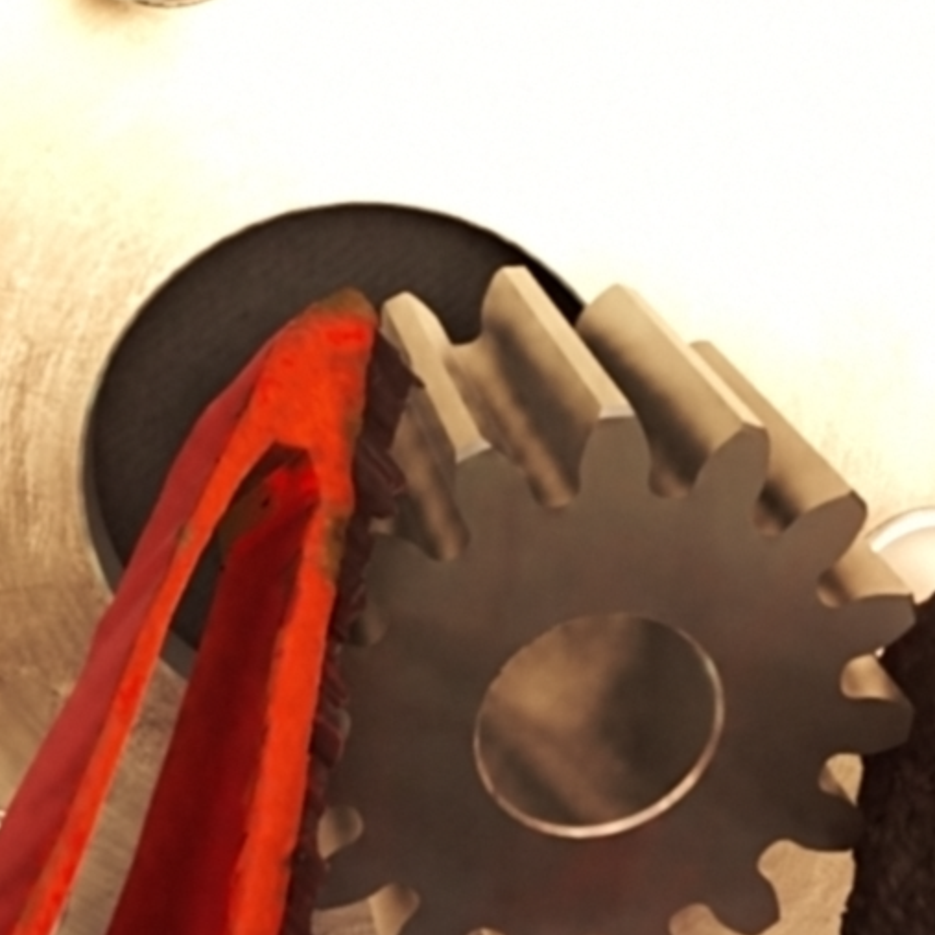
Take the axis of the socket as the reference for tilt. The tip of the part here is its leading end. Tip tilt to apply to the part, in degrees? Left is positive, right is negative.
-5°
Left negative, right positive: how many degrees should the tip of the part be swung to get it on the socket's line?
5°
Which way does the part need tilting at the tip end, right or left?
Right
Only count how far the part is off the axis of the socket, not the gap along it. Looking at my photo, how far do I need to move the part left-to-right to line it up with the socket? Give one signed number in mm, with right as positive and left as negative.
-10.3 mm
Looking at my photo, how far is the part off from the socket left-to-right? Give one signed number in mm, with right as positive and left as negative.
+10.3 mm
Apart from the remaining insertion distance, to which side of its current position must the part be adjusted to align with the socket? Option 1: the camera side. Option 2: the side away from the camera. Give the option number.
2
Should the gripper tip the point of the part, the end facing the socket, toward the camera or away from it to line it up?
Away from it
